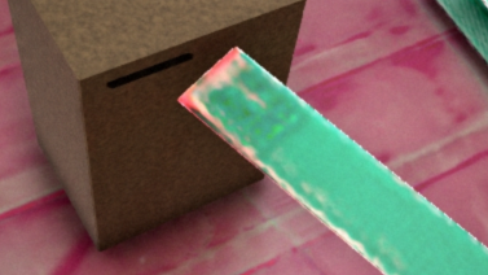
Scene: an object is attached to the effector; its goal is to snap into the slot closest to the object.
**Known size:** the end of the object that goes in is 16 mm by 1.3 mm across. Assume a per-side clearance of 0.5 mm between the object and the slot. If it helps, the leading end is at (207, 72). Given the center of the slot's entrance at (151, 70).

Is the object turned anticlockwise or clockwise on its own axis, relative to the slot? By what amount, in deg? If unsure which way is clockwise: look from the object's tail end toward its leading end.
anticlockwise, 7°
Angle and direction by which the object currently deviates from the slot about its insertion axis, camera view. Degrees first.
7° counterclockwise
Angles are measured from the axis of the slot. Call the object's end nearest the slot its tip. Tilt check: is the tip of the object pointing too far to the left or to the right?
left
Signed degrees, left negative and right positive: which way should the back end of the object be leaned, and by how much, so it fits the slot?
-17°
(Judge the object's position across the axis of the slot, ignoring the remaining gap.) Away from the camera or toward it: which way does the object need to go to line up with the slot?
toward
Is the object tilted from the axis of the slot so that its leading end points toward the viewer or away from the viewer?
toward
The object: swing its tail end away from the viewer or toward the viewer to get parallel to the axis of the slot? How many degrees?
toward, 5°
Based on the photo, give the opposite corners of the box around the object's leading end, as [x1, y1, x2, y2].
[177, 46, 235, 99]
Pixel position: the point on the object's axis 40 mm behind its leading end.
(380, 209)
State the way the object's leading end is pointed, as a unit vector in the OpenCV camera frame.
[-0.76, -0.62, 0.20]
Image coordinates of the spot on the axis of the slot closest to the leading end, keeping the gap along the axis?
(164, 91)
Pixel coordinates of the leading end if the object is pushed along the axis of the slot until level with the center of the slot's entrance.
(193, 52)
